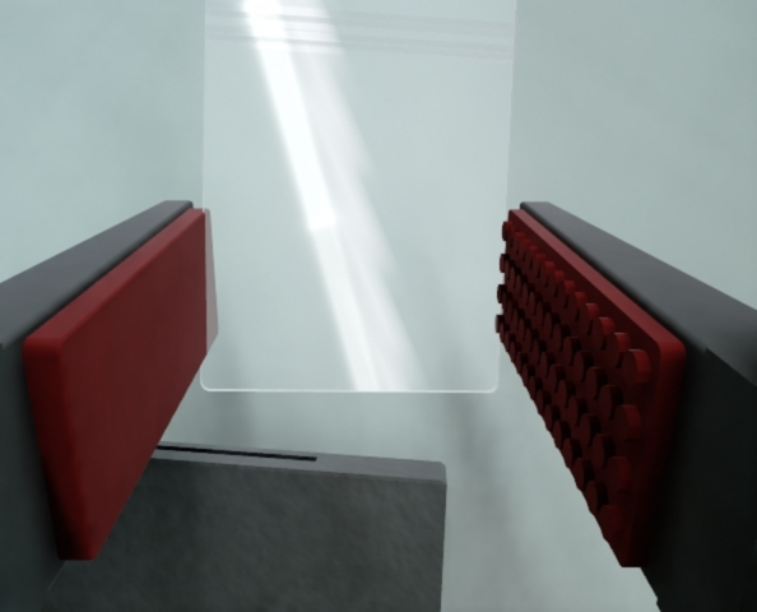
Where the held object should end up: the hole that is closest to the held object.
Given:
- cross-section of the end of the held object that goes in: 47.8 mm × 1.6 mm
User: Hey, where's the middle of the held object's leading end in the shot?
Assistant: (352, 391)

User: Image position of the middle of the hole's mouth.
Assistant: (173, 448)

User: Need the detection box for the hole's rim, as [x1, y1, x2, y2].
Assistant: [33, 436, 317, 461]

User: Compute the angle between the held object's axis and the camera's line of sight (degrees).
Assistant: 78

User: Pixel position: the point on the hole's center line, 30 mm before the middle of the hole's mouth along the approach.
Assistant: (177, 268)

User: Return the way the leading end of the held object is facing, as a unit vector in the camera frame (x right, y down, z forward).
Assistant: [-0.03, 1.00, 0.08]

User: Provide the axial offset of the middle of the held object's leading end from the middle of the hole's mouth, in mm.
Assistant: 11.6

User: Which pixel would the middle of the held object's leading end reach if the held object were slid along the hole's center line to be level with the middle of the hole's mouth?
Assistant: (350, 462)

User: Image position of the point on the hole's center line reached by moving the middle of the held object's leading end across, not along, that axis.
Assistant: (174, 379)

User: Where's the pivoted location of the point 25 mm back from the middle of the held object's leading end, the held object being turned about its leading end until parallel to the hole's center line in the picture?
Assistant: (359, 234)

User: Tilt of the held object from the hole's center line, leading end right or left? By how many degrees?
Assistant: 1 deg right

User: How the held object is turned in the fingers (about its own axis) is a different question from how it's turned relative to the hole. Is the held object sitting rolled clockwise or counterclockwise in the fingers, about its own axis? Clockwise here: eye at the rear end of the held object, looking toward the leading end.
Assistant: counterclockwise

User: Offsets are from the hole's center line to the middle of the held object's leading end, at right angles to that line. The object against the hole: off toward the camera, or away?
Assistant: toward the camera

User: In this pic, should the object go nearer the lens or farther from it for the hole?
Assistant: Farther

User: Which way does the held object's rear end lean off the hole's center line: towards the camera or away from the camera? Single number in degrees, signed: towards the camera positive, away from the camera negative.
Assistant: 0

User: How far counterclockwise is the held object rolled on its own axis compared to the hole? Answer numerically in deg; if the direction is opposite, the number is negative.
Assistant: 14
